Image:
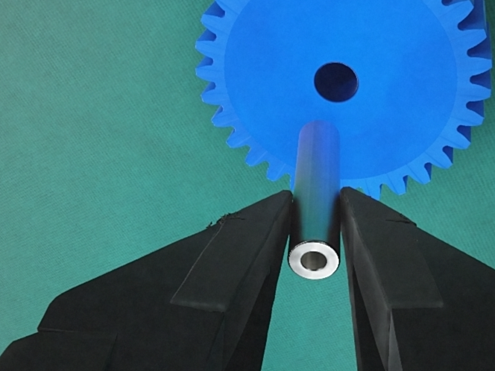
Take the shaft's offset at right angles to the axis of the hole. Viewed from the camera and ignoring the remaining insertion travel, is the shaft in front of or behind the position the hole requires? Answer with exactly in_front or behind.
behind

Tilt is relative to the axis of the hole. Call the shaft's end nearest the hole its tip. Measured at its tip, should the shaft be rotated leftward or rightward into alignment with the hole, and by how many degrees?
Rightward, 9°

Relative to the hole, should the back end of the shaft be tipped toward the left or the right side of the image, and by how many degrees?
Toward the left side, 9 degrees

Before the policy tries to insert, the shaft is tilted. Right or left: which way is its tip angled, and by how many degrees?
Left, 9 degrees
